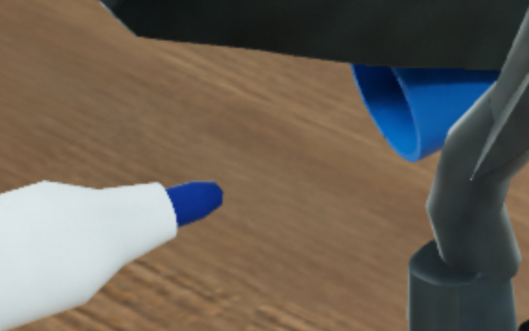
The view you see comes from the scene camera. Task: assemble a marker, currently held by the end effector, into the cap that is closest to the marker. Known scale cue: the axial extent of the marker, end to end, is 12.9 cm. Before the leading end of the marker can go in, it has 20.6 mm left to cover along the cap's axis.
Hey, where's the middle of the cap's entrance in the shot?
(383, 95)
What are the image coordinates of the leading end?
(223, 191)
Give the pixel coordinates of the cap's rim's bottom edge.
(412, 154)
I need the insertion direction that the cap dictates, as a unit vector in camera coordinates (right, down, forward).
[0.86, -0.42, 0.30]
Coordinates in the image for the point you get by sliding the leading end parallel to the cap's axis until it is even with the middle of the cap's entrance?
(399, 107)
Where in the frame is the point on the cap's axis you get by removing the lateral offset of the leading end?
(208, 179)
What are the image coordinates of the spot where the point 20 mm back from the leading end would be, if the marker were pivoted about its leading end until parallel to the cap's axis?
(45, 276)
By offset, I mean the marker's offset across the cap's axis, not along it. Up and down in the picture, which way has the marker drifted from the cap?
Down
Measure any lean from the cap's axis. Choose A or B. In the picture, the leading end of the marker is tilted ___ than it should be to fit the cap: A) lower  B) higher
A
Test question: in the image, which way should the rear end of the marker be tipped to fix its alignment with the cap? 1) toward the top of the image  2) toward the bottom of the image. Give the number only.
2
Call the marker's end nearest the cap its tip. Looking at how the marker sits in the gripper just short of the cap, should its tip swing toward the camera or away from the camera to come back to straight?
Its tip should swing 5° toward the camera.
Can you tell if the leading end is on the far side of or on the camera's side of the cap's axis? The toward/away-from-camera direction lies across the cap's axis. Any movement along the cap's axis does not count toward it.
camera's side
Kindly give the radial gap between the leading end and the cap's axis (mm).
3.7 mm
